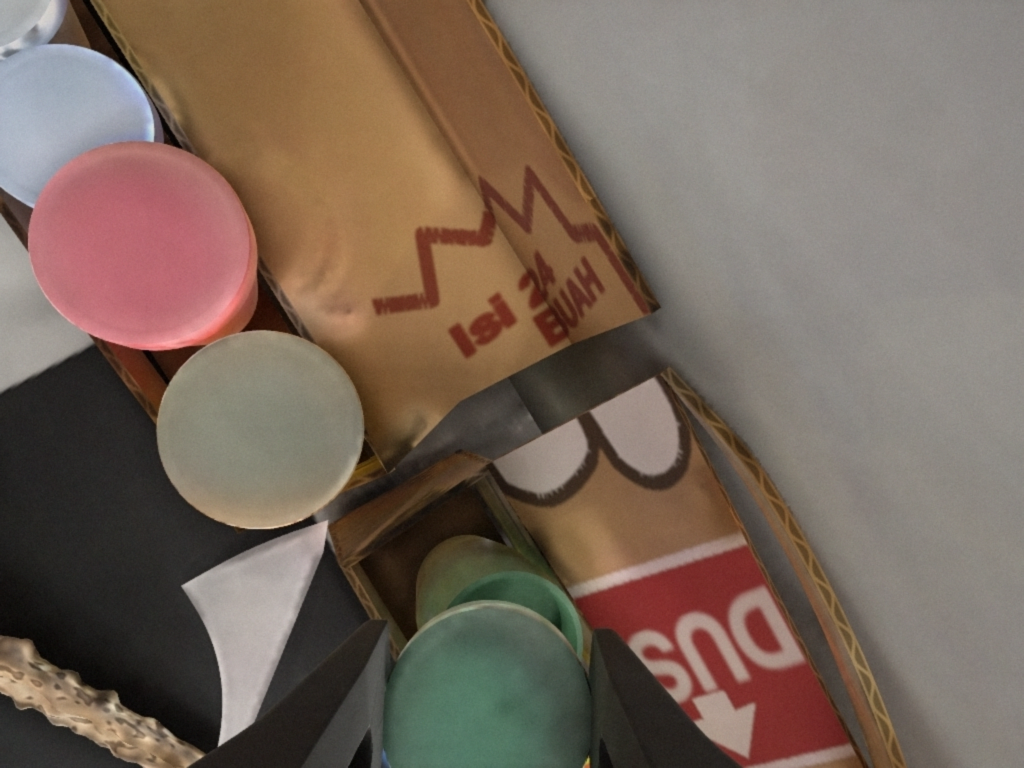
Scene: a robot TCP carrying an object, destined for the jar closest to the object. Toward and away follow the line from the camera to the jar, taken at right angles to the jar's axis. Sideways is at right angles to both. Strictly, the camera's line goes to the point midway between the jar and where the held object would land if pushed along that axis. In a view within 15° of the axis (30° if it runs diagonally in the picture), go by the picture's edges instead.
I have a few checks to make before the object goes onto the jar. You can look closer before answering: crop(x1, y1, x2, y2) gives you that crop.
crop(260, 358, 670, 768)
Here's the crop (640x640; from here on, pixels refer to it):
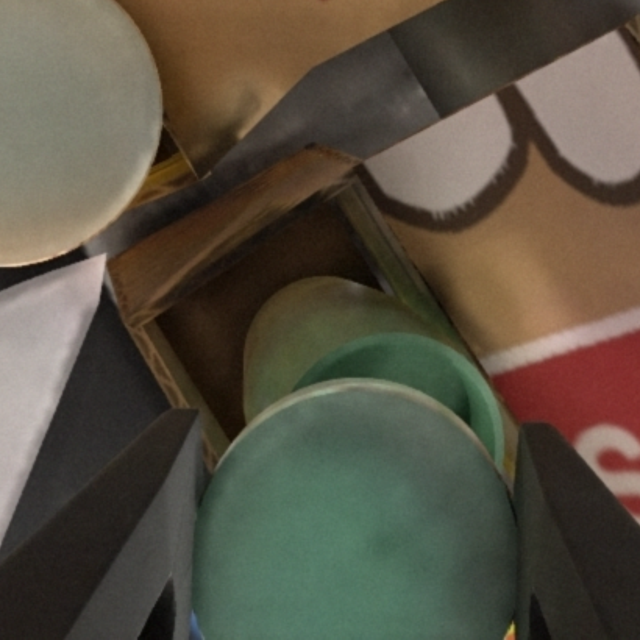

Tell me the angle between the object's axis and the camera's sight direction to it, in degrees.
13°

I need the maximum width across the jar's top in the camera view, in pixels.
247 px

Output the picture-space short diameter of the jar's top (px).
228 px

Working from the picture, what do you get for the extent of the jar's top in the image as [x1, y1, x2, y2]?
[270, 332, 503, 574]

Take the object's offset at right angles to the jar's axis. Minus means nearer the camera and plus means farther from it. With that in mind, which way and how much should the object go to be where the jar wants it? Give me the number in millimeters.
-2.4 mm

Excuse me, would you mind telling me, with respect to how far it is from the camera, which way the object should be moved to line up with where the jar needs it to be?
Nearer the camera

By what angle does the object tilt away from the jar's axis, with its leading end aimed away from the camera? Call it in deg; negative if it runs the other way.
13

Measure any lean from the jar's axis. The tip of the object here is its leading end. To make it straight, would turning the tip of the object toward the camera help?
Yes

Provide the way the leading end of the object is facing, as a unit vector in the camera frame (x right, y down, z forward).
[-0.02, 0.17, 0.99]

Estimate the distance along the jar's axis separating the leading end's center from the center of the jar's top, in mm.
7.5 mm

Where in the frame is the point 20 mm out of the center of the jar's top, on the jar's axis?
[437, 522]

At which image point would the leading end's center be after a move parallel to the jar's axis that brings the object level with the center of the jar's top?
[343, 511]

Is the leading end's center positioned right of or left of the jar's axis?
Left

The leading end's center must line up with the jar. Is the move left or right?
Right

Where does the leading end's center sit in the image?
[356, 538]

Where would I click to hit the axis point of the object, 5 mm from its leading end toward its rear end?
[355, 551]

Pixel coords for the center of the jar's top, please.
[389, 453]

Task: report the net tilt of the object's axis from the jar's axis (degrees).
14°
